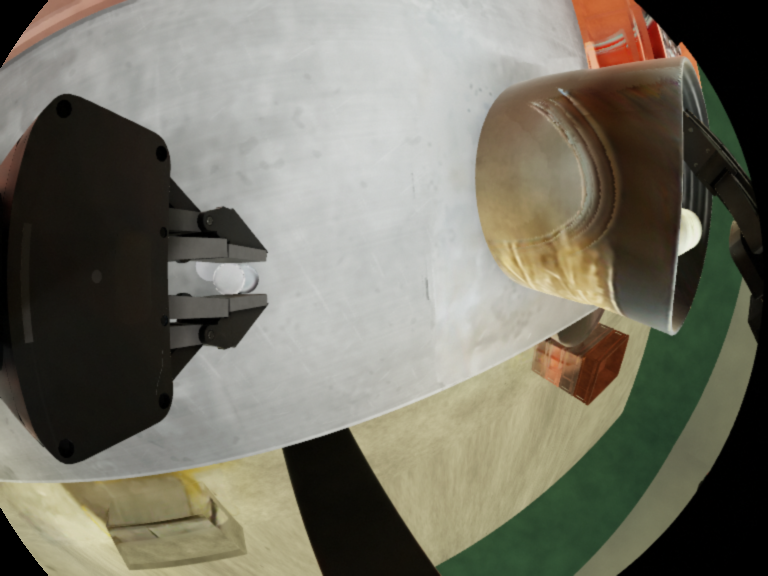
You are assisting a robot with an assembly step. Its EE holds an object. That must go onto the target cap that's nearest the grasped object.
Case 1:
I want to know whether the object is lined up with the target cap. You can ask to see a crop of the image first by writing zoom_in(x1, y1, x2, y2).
zoom_in(170, 230, 280, 340)
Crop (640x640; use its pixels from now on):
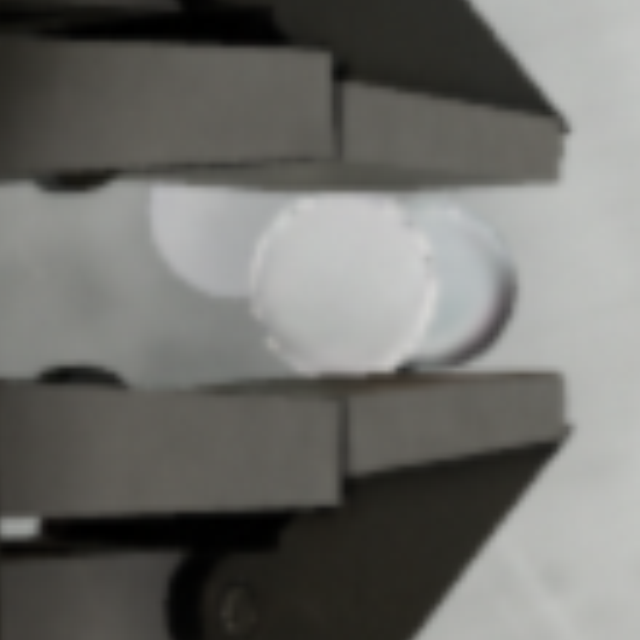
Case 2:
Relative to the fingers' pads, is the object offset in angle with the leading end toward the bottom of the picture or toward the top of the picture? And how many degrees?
Can't tell exactly from this view: probably between 36 degrees up and 12 degrees down. I'd look again from closer, or from another side.
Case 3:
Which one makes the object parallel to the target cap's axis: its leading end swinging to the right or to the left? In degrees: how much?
Hard to tell from this view: probably between 19 degrees left and 12 degrees right. I'd look again from closer, or from another side.
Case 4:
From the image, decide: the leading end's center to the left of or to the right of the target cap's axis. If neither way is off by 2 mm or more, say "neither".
left
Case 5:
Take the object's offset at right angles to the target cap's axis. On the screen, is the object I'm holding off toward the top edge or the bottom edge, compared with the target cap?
top
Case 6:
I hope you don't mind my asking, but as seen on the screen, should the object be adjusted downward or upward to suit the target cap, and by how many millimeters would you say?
Downward, 6 mm
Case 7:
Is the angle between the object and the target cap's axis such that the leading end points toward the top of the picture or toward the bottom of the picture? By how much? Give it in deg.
Can't tell exactly from this view: somewhere between 6 degrees up and 25 degrees down. I'd look again from closer, or from another side.
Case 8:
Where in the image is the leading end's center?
(345, 284)
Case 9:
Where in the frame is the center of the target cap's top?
(432, 289)
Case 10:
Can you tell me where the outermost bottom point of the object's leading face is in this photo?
(359, 380)
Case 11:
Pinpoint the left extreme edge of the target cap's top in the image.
(347, 300)
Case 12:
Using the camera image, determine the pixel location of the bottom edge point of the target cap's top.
(443, 373)
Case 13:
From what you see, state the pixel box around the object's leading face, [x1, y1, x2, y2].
[251, 186, 439, 382]
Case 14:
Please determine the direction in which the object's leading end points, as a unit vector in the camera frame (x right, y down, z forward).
[-0.47, -0.06, 0.88]
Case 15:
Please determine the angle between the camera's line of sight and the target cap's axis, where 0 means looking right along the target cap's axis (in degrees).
15
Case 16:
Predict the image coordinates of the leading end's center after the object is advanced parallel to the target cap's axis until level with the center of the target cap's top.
(354, 243)
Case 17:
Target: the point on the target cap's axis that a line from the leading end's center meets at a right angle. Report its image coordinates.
(430, 334)
